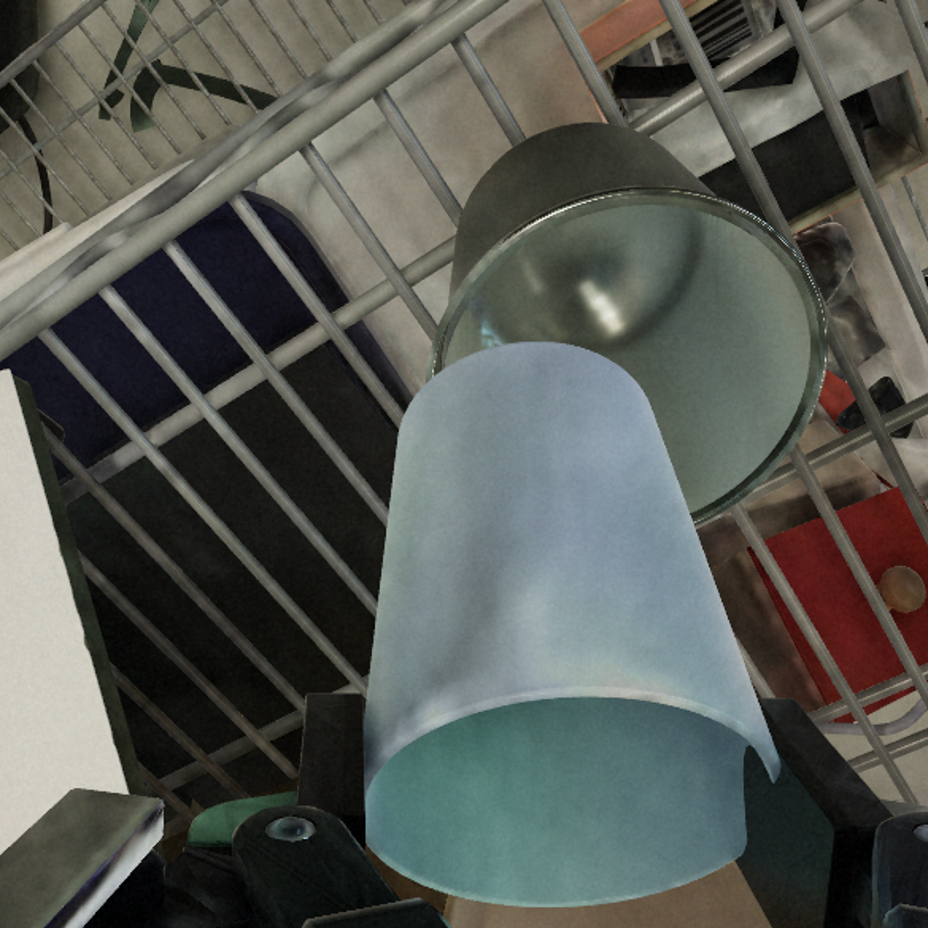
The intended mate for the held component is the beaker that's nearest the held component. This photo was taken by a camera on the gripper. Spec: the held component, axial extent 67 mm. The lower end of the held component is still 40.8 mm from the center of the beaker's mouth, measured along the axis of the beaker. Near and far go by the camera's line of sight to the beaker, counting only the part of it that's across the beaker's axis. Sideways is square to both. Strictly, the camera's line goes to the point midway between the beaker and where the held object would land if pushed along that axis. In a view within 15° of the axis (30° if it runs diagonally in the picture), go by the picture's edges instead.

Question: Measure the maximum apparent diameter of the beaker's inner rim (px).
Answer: 396 px

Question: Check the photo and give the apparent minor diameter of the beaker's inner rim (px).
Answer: 331 px

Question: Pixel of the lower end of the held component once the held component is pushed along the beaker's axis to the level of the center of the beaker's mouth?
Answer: (501, 323)

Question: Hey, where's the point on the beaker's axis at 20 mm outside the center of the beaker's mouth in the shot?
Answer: (642, 439)

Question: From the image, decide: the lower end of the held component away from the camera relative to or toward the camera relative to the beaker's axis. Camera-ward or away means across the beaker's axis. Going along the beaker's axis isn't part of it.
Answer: Toward

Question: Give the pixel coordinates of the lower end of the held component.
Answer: (523, 436)

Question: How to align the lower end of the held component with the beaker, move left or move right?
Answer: Right

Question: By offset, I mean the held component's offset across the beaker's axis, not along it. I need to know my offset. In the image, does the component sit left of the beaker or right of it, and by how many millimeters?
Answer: Left of it, 18.4 mm

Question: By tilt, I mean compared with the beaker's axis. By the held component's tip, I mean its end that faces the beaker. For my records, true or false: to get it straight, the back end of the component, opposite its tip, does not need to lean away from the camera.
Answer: True

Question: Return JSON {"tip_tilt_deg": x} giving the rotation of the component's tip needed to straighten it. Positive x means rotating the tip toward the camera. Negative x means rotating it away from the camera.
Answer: {"tip_tilt_deg": -12}

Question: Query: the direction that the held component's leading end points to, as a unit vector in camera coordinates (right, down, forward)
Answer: [0.02, -0.78, 0.63]

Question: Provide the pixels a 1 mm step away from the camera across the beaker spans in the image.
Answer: 4.6

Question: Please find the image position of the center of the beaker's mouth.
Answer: (624, 385)

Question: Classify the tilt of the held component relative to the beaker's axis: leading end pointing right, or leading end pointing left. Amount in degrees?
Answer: Right, 4°

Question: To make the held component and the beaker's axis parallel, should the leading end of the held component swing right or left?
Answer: Left
